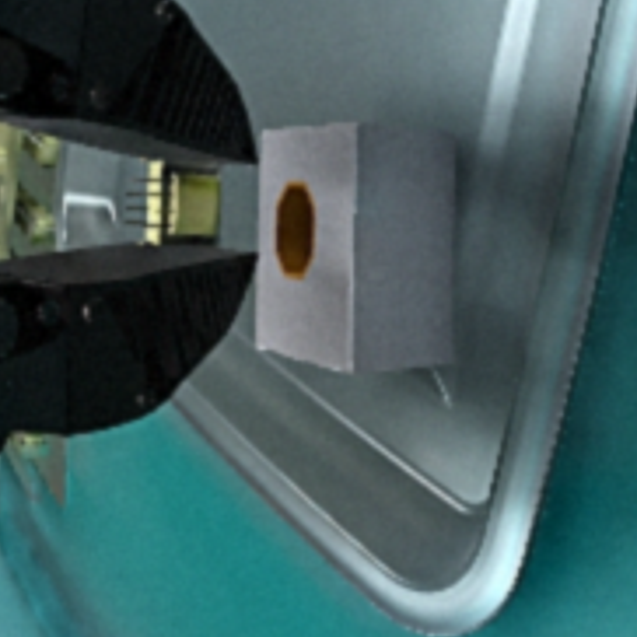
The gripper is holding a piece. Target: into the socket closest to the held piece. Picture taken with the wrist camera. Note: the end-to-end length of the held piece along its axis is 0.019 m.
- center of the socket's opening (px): [294, 229]
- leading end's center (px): [214, 205]
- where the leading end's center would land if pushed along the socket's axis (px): [293, 208]
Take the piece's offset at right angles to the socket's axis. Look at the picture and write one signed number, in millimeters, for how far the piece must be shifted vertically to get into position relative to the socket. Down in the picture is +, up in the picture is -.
+5 mm
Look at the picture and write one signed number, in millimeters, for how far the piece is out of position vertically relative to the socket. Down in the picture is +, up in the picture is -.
-5 mm
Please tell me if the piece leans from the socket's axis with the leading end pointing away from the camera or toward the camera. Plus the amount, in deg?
away, 1°
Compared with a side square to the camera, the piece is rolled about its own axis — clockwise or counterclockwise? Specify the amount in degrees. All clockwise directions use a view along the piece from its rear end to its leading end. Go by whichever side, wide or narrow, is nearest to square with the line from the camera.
0°
